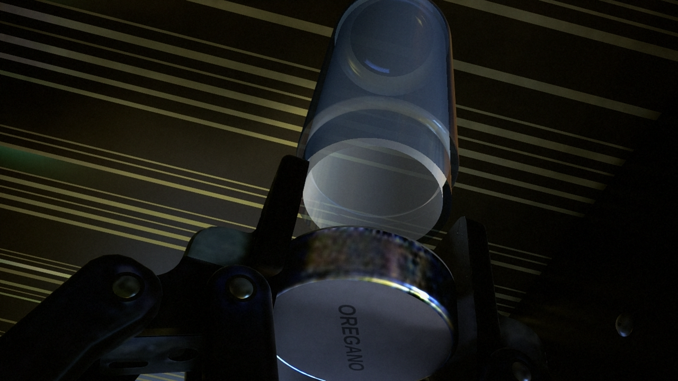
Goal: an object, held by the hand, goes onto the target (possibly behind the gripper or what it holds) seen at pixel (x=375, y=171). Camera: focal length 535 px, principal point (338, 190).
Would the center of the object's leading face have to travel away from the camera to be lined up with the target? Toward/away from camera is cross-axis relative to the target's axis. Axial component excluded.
no
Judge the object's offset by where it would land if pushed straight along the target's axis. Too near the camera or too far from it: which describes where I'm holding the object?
Too far from it.
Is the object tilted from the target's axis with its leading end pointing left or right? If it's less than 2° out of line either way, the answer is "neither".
neither
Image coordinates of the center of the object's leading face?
(360, 289)
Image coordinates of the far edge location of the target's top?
(368, 226)
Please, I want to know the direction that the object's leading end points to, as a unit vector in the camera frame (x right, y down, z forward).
[0.12, -0.67, 0.73]
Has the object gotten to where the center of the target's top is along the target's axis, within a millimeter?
no
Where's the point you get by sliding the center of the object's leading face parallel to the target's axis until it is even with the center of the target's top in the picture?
(371, 202)
